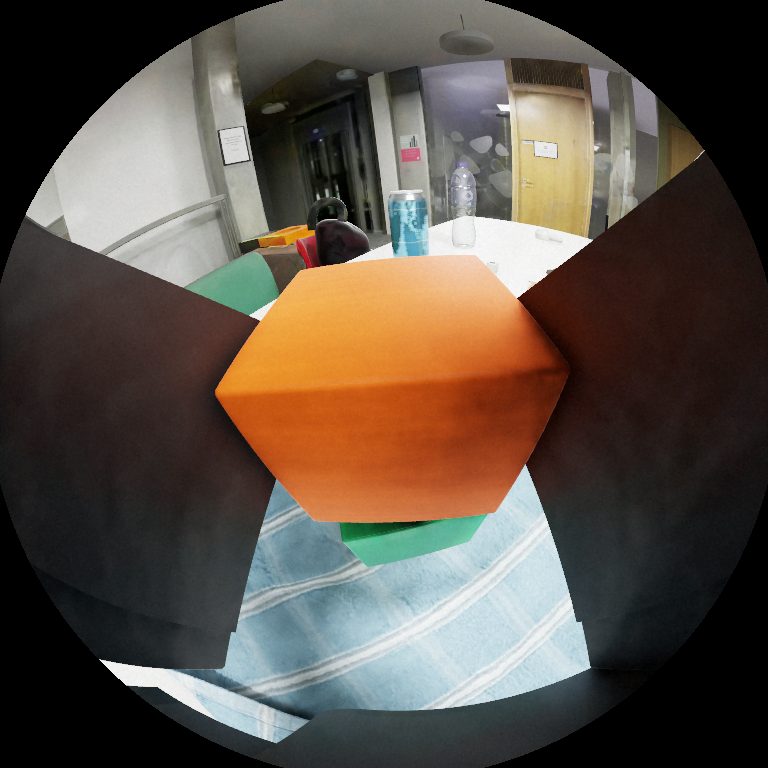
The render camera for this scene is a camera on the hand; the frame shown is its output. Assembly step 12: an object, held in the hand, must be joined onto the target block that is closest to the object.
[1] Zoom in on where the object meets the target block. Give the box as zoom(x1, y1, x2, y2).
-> zoom(200, 160, 620, 580)
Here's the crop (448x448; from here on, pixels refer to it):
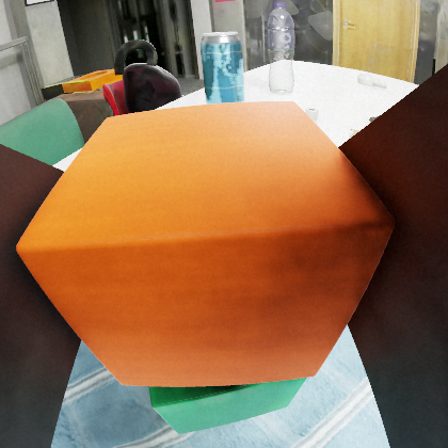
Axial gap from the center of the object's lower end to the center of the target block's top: 11.1 mm

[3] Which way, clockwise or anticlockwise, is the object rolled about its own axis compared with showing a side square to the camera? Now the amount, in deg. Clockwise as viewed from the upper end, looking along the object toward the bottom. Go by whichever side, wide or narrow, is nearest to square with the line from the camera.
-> 3° clockwise
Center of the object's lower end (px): (215, 305)
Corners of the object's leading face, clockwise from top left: (143, 250), (283, 241), (316, 377), (120, 385)

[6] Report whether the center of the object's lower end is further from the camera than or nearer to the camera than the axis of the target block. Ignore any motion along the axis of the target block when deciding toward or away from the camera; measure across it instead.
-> Nearer

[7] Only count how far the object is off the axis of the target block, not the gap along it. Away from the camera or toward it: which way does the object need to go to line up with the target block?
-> away

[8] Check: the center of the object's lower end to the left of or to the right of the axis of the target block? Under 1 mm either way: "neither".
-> neither

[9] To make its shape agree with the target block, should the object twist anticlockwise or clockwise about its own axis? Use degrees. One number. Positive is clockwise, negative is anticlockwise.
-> -12

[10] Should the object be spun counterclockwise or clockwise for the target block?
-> Counterclockwise
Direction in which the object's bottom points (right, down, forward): [0.10, 0.73, 0.67]
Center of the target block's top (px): (216, 319)
